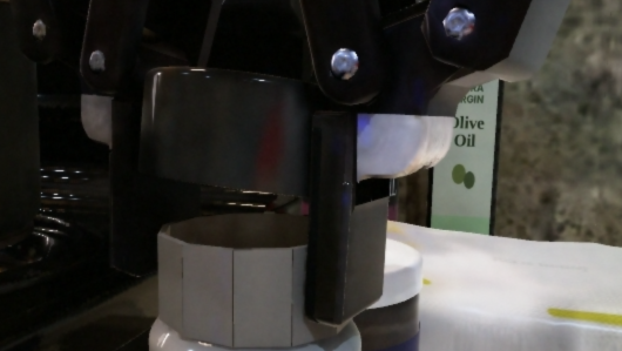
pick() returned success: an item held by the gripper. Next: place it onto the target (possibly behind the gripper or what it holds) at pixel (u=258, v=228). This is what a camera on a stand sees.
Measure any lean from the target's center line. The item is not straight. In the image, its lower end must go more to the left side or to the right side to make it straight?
right
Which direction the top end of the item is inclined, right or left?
It is inclined to the right.
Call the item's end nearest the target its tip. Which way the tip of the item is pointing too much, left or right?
It points too much to the left.
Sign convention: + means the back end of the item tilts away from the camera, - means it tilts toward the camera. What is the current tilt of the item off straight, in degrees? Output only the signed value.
+5
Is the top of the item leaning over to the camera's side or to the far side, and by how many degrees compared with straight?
To the far side, 5 degrees.
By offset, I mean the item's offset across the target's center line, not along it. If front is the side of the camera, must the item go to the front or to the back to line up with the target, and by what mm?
To the front, 3 mm.
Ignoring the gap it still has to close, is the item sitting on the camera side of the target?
No
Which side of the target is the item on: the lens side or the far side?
the far side
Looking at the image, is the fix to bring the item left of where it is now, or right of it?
The fix is to bring it right.
